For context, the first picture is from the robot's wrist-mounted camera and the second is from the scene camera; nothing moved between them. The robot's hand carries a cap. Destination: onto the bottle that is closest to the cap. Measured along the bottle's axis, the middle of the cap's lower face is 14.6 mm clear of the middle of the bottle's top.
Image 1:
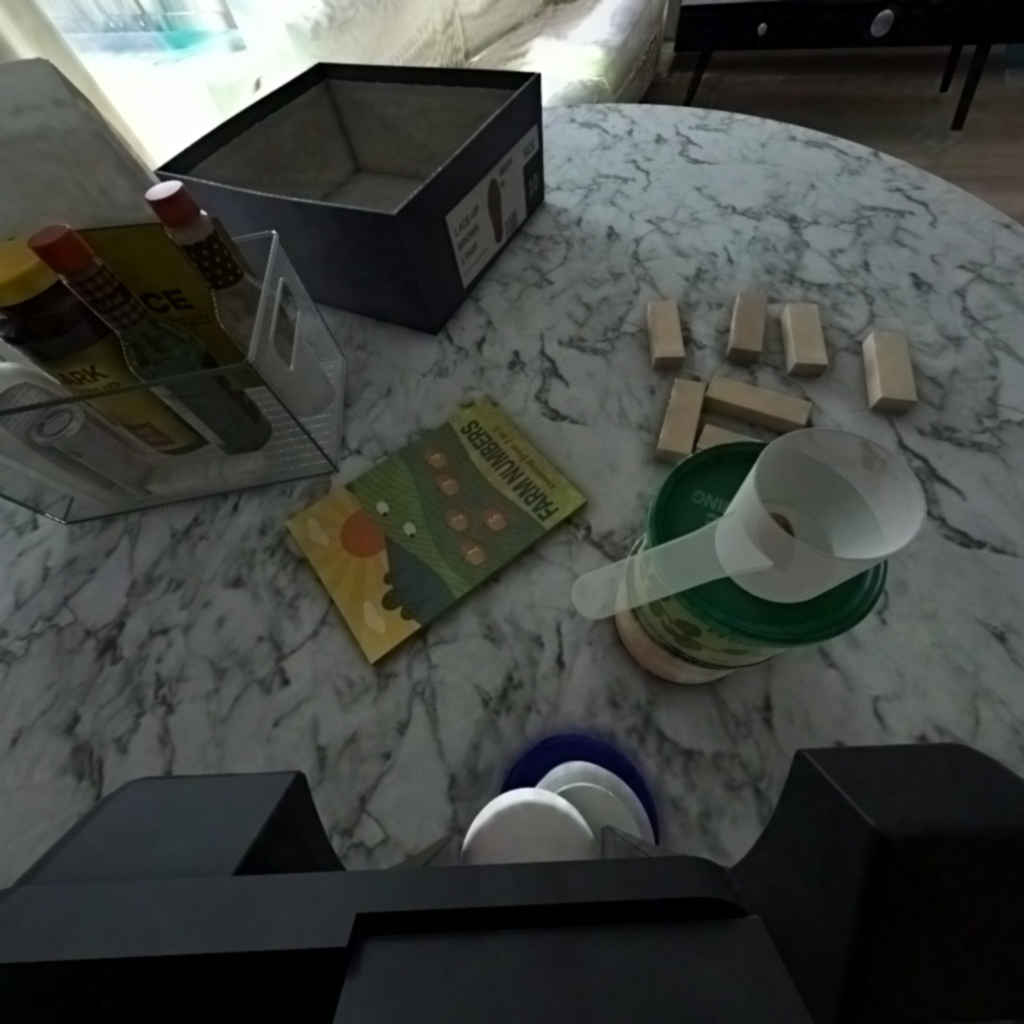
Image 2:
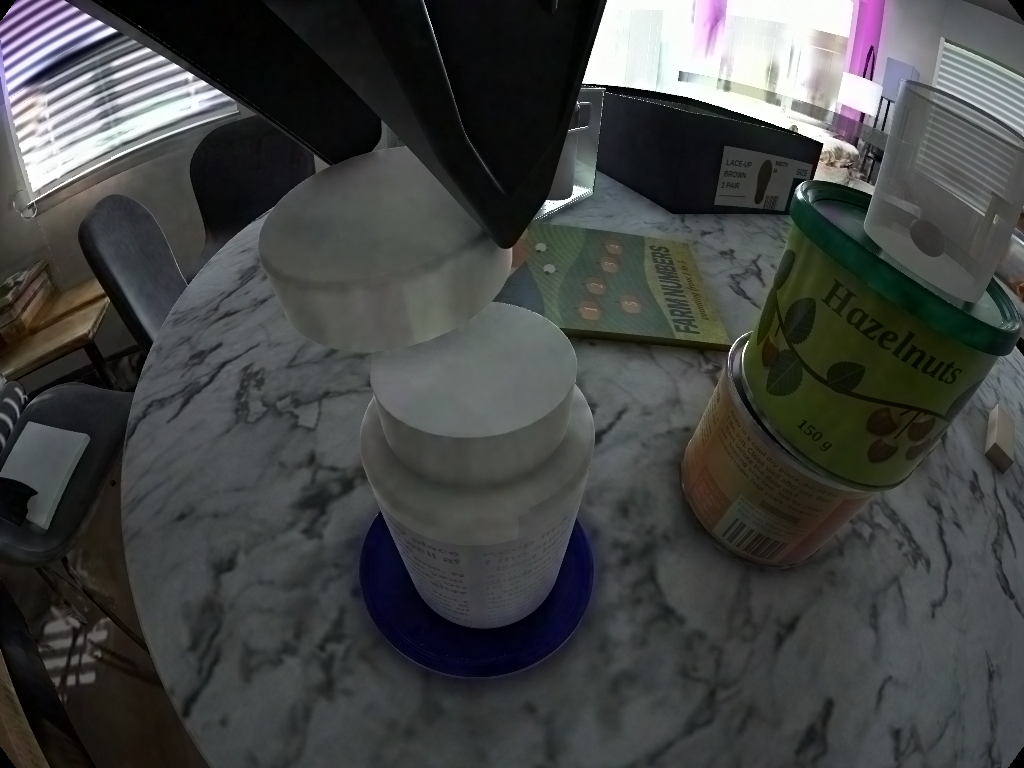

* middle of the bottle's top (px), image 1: (587, 852)
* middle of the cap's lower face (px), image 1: (530, 870)
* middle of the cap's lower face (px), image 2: (394, 262)
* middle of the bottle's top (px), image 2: (473, 356)
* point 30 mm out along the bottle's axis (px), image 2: (467, 207)
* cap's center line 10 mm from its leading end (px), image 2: (384, 221)
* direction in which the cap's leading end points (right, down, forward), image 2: [-0.01, 0.57, 0.82]
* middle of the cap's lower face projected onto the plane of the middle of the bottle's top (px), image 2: (402, 322)
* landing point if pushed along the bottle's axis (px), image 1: (533, 860)

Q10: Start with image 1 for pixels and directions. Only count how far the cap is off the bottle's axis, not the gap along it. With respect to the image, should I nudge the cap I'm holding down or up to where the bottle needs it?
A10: up

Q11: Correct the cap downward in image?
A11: No

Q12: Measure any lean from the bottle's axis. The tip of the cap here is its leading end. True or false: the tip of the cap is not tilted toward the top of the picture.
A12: False

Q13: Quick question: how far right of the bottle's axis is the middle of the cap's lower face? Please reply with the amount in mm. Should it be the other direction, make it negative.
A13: -19.4

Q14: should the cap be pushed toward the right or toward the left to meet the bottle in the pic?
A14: toward the right

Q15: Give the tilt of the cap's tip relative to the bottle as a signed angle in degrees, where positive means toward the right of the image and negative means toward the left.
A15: -7°

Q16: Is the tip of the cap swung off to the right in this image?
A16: No.
